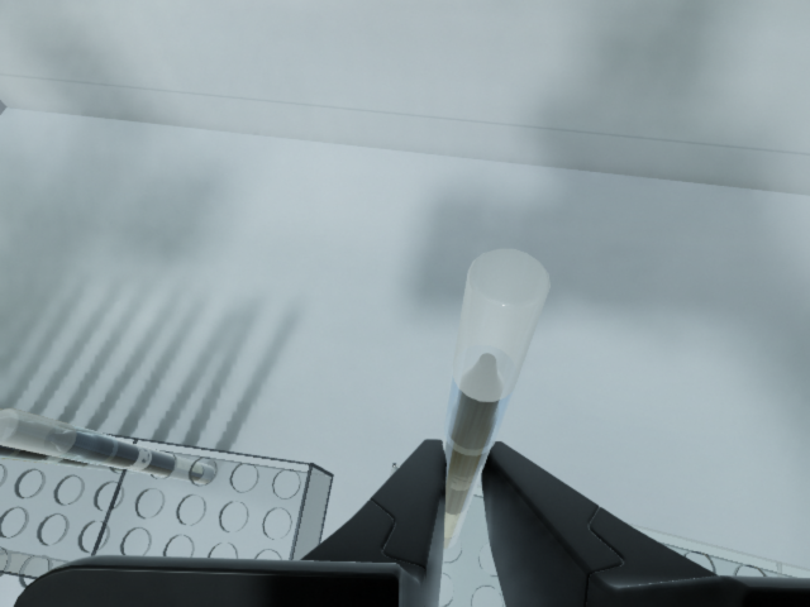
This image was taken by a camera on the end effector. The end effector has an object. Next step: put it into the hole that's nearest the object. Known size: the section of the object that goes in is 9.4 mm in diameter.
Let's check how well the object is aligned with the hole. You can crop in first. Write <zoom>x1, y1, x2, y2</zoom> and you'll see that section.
<zoom>380, 470, 510, 600</zoom>
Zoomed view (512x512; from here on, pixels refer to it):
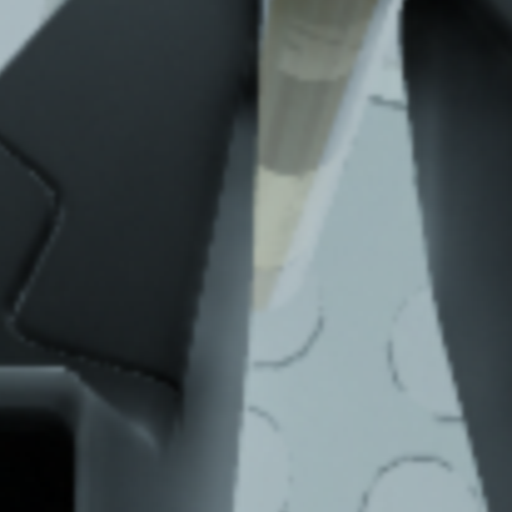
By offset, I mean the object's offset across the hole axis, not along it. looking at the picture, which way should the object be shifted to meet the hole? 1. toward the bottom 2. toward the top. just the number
1
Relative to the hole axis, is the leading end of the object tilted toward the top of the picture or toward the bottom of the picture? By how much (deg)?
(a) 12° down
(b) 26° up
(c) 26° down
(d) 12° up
a
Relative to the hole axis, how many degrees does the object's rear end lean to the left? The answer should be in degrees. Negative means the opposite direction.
-4
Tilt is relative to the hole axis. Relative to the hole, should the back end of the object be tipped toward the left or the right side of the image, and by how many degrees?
Toward the left side, 4 degrees
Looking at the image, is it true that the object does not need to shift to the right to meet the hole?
No
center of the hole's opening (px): (263, 298)
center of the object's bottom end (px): (253, 250)
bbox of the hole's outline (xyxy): [206, 234, 321, 364]
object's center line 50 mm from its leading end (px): (298, 67)
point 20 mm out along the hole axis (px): (265, 304)
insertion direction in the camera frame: [0.07, 0.43, 0.90]
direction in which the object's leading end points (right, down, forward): [0.01, 0.61, 0.79]
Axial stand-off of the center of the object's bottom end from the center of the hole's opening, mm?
Can't tell exactly from nearly end-on: roughly 23 to 45 mm. A side view would settle it.
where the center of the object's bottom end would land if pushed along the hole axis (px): (252, 248)
